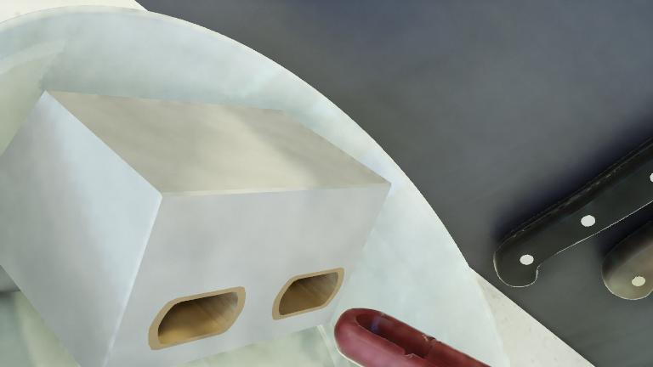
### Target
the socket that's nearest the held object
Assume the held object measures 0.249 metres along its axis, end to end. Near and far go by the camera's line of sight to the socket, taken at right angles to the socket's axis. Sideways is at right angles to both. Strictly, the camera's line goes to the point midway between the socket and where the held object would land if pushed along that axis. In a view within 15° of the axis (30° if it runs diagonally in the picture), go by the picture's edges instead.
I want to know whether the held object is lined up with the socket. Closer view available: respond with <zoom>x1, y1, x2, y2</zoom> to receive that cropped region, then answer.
<zoom>240, 147, 460, 367</zoom>
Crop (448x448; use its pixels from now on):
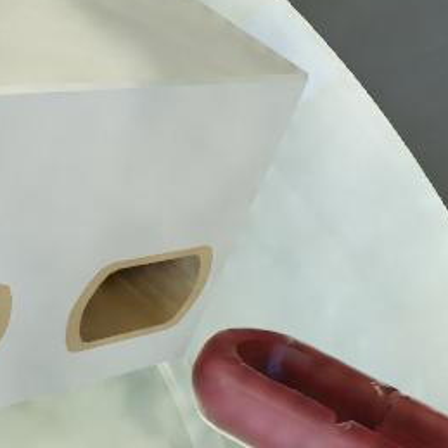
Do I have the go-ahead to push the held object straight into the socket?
No. Tilt the held object's tail end 11° toward the bottom of the picture, pivoting on its leading end. Then guide it straight in.
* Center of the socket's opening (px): [141, 297]
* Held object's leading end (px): [204, 353]
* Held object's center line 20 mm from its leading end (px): [336, 425]
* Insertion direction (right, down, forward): [-0.68, -0.49, 0.54]
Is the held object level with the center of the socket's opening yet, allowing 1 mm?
No
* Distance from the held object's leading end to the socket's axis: 0.4 mm
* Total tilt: 11°
